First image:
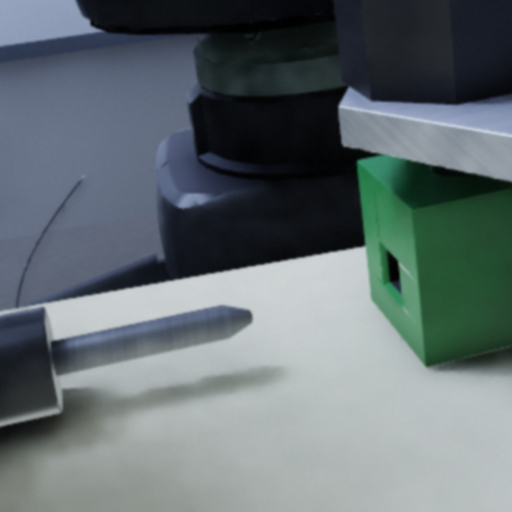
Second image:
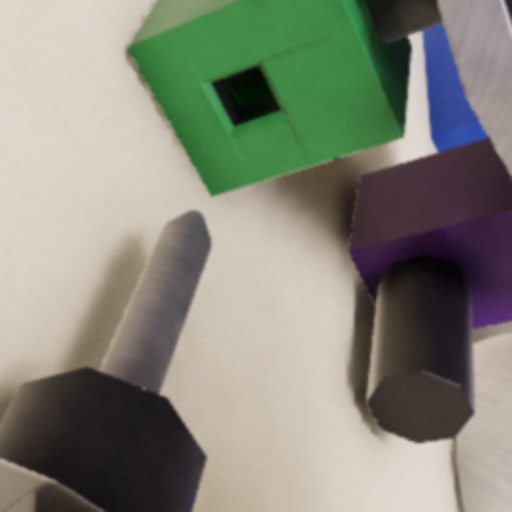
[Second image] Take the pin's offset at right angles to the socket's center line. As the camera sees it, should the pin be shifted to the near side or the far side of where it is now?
the near side
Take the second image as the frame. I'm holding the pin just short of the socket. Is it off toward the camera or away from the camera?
It's off away from the camera.
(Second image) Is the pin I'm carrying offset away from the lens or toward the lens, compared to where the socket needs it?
It's offset away from the lens.
